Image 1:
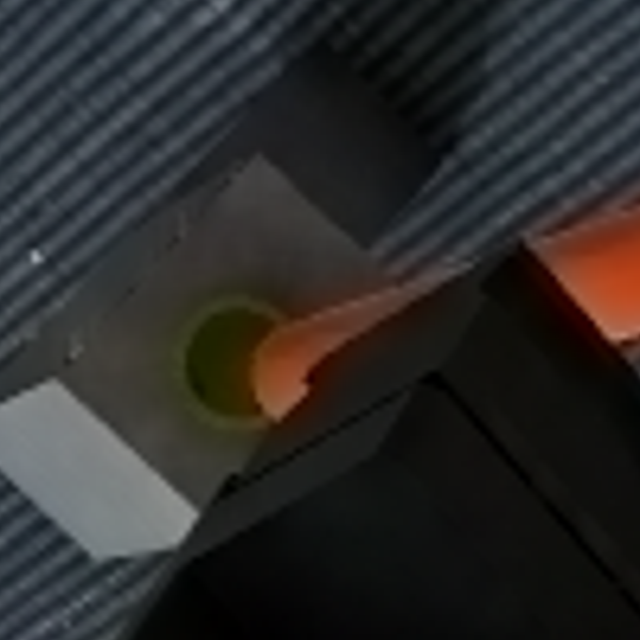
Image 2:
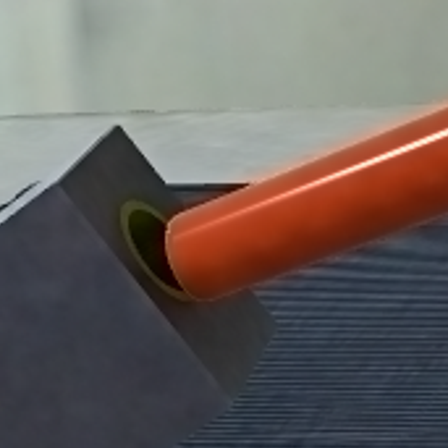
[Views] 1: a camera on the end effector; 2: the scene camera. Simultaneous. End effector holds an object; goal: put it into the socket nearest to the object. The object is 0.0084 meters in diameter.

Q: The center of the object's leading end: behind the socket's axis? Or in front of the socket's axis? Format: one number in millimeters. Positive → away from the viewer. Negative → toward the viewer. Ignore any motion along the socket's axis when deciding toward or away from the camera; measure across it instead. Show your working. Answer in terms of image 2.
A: Image 2: leading end at (191, 258), socket at (161, 250)
Image 1: leading end at (296, 375), socket at (238, 363)
Let g be the gap along the axis, d the offset away from image 2's camera, and s the offset downward in image 2
s ≈ 2.3 mm
In image 2 it looks 1.8 mm out along the axis: 0.91 g + 0.42 d = 1.8
In image 1 it looks 2.7 mm across the axis (down is positive): -0.94 d - 0.34 s = 2.7
Solving: g = 3.7 mm, d = -3.7 mm
Answer: -3.7

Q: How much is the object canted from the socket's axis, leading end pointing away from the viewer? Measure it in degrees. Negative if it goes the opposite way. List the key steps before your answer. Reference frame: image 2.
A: If it were straight, the object would be seen about 66° from end-on
It's seen about 60° from end-on
Its rear end leans 66 - 60 = 6° toward the viewer, so its leading end points away from the viewer
Answer: +6

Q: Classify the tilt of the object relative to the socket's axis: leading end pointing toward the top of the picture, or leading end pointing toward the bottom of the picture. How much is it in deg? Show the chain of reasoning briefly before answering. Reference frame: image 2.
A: Leading end at (191, 258)
10 mm back along its center line: (283, 223)
If it were straight, that would be at (275, 198)
The difference has a component of 24.4 px toward the bottom of the picture
At about 11.33 px/mm, that's 24.4 / 11.33 = 2.2 mm
Its rear end leans asin(2.2 / 10) = 13° that way, so its leading end points toward the top of the picture
Answer: up, 13 degrees
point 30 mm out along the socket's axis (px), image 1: (318, 331)
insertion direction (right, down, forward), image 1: [-0.23, 0.26, 0.94]
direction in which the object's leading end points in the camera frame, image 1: [-0.45, 0.29, 0.84]
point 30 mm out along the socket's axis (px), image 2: (416, 66)
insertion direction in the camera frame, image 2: [-0.74, 0.53, 0.41]
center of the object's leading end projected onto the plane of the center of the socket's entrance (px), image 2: (162, 279)
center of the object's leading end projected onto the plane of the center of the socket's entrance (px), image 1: (287, 379)

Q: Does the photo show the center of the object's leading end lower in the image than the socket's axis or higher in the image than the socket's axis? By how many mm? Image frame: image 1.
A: lower, 1.2 mm

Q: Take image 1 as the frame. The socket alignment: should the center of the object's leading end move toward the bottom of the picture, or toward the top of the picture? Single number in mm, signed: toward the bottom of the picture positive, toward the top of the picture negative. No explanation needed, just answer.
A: -1.2
